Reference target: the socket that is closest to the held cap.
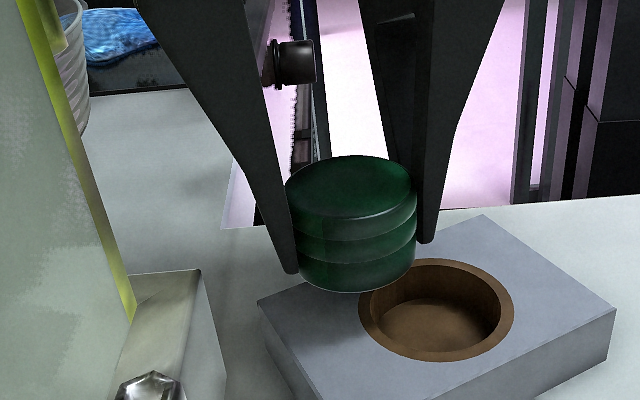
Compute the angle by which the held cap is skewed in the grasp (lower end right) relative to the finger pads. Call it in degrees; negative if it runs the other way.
-1

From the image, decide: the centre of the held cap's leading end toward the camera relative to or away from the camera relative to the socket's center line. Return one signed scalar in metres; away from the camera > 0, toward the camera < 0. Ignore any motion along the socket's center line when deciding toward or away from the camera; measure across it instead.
0.0056

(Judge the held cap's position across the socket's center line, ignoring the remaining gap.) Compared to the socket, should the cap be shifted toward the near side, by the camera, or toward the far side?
Toward the near side, 5.6 mm.

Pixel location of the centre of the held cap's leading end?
(353, 253)

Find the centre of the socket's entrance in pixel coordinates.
(434, 304)

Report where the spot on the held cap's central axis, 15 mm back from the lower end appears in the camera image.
(349, 208)

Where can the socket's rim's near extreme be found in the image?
(440, 352)

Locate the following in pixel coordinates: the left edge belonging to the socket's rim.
(369, 306)

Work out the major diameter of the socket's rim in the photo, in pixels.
131

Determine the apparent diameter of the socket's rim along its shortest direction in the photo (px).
87

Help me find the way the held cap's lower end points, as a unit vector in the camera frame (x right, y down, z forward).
[0.09, 0.85, 0.52]

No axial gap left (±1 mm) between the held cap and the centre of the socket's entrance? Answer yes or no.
no

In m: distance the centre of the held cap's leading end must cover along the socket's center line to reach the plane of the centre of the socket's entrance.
0.0143 m

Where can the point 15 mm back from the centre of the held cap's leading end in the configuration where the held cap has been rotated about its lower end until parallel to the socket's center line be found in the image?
(349, 208)

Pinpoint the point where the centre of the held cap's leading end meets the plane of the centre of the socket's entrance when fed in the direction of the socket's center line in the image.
(356, 293)
